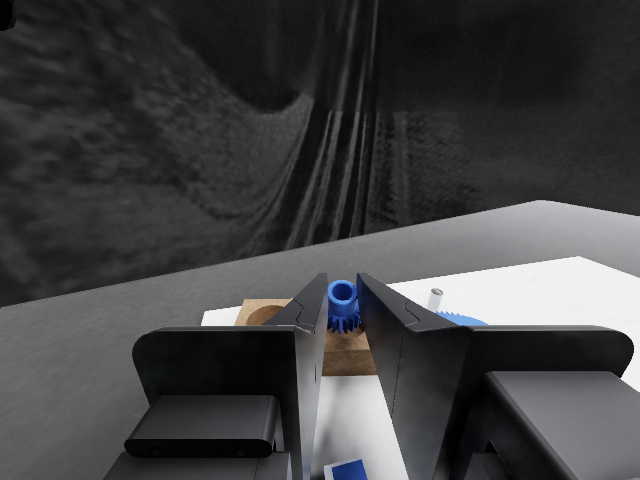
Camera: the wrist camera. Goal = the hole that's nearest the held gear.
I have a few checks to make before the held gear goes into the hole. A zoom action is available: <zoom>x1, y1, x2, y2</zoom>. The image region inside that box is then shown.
<zoom>300, 250, 400, 350</zoom>
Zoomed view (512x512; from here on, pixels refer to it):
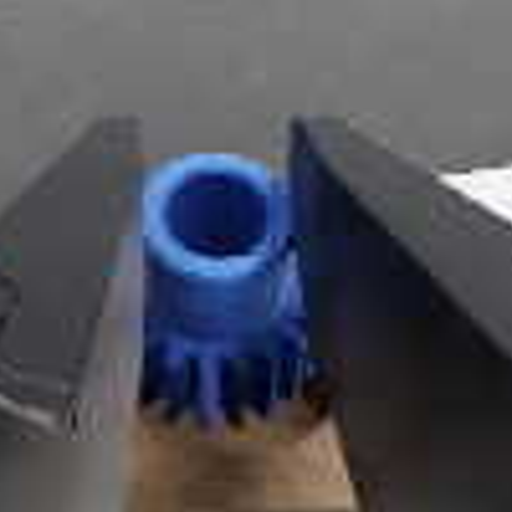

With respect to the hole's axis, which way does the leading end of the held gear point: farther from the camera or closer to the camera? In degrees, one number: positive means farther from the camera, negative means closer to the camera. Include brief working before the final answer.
If it were straight, the held gear would be seen about 48° from end-on
It's seen about 33° from end-on
Its rear end leans 48 - 33 = 15° closer to the camera, so its leading end points farther from the camera
Answer: 15

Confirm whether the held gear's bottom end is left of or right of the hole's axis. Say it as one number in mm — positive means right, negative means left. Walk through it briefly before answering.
Leading end at (208, 333), hole at (223, 358)
Gap along the axis ≈ 2.9 mm
Pushed straight in, it lands at (206, 354)
Its miss has a component of 17.8 px left
Scale that way ≈ 9.24 px/mm
Offset = 17.8 / 9.24 = 1.9 mm
Answer: -1.9
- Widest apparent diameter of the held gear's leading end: 210 px
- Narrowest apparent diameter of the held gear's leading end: 183 px
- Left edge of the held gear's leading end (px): (104, 320)
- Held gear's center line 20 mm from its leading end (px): (216, 216)
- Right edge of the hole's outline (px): (343, 374)
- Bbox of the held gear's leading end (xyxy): [104, 247, 313, 432]
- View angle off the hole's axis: 47°
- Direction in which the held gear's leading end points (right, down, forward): [0.02, 0.78, 0.62]
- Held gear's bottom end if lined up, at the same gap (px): (225, 337)
